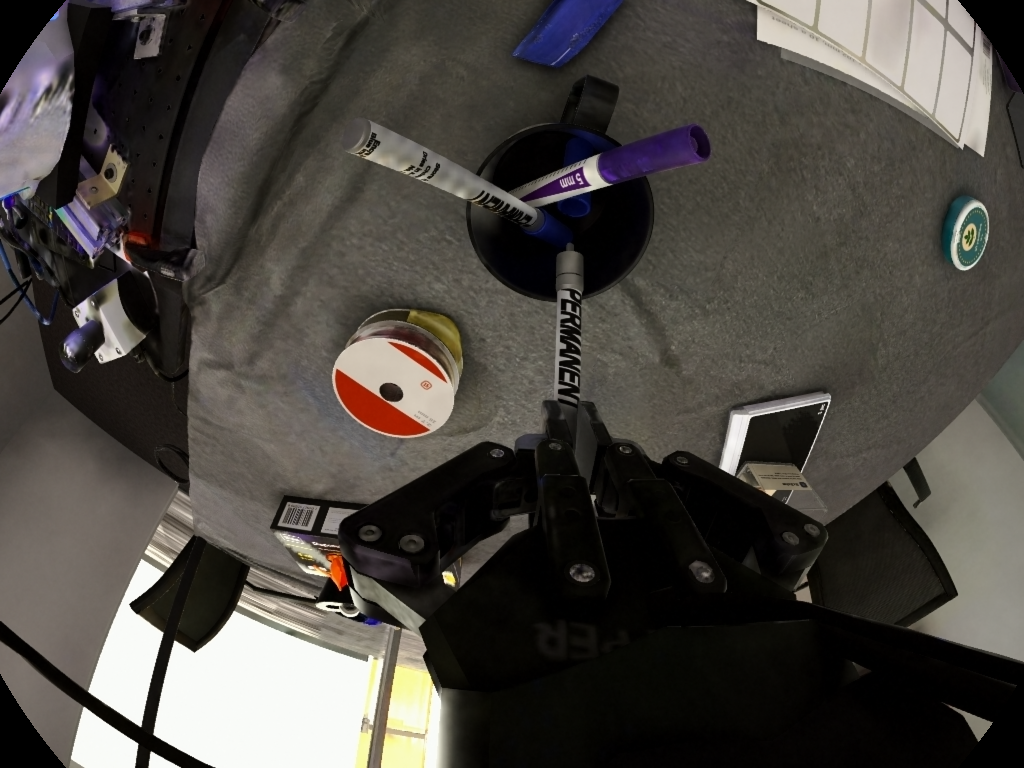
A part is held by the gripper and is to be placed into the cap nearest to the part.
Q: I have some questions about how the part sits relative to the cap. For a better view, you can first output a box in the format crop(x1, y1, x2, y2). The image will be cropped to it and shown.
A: crop(490, 170, 650, 330)
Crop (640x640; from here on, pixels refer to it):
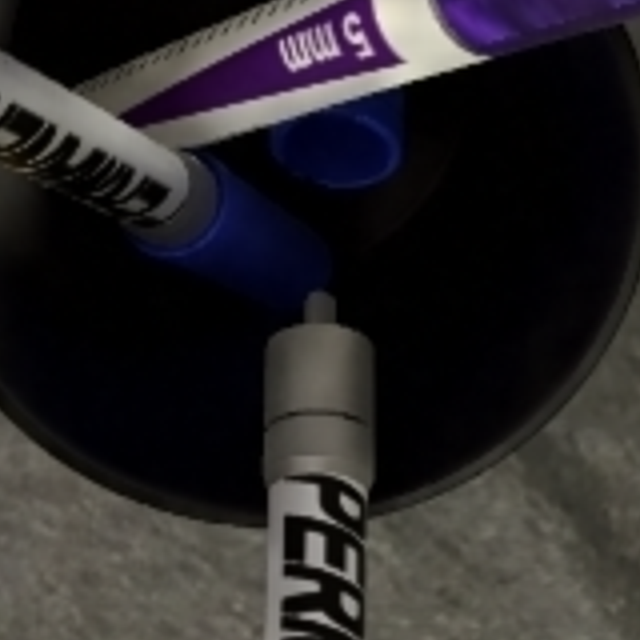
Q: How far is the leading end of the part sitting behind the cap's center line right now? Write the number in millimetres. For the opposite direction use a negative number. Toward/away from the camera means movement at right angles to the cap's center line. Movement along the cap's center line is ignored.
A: -0.2
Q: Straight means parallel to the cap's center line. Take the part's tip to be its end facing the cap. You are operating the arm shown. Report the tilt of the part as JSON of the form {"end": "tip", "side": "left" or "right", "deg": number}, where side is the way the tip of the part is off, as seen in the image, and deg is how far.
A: {"end": "tip", "side": "left", "deg": 5}
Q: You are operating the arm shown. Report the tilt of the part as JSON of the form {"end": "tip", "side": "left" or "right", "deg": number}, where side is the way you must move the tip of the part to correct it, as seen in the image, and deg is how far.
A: {"end": "tip", "side": "right", "deg": 5}
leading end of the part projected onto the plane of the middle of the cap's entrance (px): (335, 149)
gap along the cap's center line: 22.1 mm
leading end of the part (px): (320, 293)
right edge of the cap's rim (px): (391, 157)
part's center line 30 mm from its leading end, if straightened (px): (295, 515)
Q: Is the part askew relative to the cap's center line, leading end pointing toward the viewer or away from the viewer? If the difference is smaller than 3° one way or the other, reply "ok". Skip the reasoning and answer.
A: ok
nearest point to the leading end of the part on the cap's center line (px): (320, 294)
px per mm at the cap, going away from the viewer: 4.6
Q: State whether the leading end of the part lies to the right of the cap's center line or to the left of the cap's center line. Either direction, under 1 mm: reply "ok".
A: ok
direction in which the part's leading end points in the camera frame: [0.06, -0.98, 0.17]
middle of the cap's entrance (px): (335, 150)
